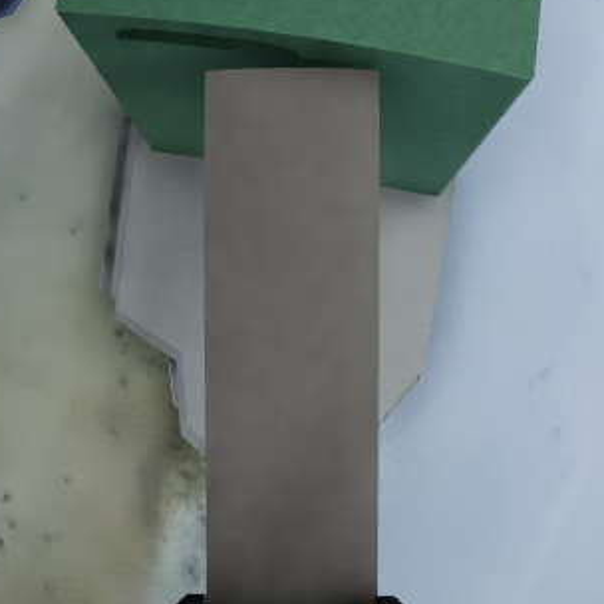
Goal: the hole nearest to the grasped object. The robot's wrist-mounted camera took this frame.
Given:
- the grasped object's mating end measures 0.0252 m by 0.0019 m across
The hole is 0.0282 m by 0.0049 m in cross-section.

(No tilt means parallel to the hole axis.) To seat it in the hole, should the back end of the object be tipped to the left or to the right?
left
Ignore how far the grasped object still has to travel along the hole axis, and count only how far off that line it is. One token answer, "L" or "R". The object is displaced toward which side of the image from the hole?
R
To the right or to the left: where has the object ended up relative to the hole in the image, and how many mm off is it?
To the right, 13.6 mm
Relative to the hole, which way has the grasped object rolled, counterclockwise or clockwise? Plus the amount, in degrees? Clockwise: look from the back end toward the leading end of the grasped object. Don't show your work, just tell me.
0.1 degrees clockwise
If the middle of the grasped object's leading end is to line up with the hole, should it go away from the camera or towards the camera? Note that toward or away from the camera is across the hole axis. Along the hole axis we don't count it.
away
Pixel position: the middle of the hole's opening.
[203, 41]
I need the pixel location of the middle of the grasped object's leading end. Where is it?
[292, 70]
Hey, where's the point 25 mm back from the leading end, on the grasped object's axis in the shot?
[292, 236]
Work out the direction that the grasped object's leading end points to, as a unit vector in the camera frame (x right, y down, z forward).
[0.00, -1.00, -0.06]
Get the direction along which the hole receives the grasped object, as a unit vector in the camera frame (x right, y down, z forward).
[0.17, -0.98, -0.04]
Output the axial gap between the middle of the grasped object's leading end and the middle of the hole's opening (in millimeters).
2.9
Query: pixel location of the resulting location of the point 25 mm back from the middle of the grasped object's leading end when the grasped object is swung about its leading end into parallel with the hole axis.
[262, 233]
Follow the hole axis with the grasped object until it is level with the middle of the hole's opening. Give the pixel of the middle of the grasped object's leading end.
[295, 52]
